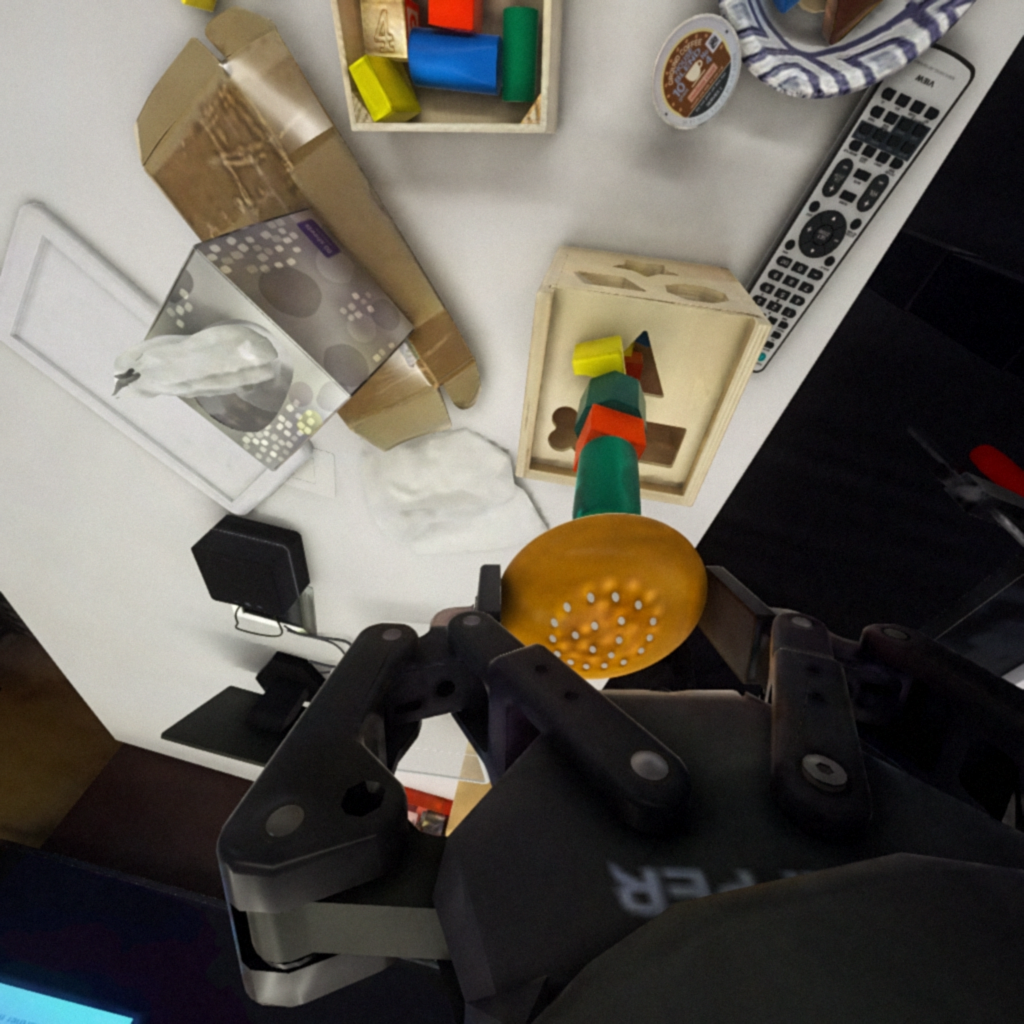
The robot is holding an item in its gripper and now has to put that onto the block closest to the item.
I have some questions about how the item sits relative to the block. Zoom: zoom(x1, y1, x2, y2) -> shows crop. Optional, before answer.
zoom(480, 420, 760, 700)
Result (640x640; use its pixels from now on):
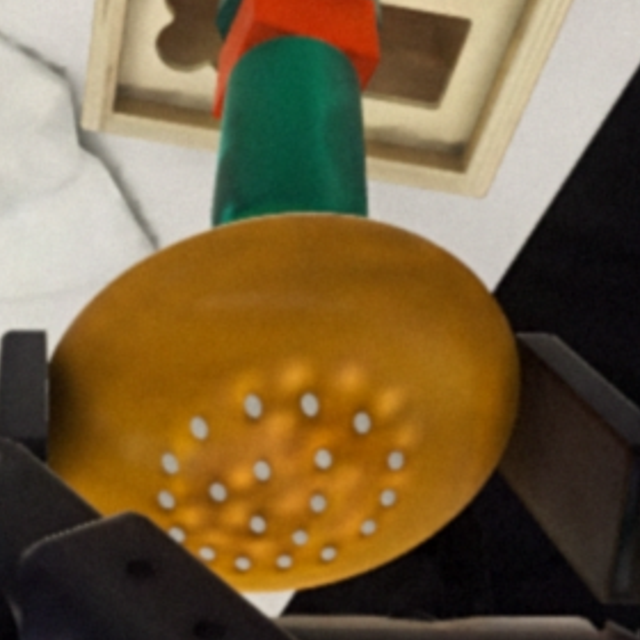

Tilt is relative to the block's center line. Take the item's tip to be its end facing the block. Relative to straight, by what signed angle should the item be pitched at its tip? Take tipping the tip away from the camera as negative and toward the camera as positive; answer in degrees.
+3.0°

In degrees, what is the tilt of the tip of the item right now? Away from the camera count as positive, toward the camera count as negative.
+3.0°

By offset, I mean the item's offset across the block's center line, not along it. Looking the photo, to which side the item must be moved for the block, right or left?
Right

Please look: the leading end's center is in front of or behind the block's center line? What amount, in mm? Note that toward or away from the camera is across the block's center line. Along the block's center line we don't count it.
In front, 10.8 mm

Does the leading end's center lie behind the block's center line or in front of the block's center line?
In front

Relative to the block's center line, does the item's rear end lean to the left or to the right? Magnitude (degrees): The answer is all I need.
Right, 14.4 degrees

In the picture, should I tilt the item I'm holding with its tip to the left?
No

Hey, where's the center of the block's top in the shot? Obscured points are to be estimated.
[287, 265]

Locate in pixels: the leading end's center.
[269, 398]

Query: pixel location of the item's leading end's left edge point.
[36, 425]

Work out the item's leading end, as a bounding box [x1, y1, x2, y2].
[37, 208, 502, 545]

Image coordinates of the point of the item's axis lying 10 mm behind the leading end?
[284, 448]

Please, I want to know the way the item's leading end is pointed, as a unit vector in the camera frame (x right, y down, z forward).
[-0.07, -0.58, 0.81]

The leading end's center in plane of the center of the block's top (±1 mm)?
No

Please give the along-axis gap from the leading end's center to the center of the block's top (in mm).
42.4 mm

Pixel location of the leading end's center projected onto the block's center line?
[282, 444]

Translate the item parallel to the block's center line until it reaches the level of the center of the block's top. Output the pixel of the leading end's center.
[276, 221]
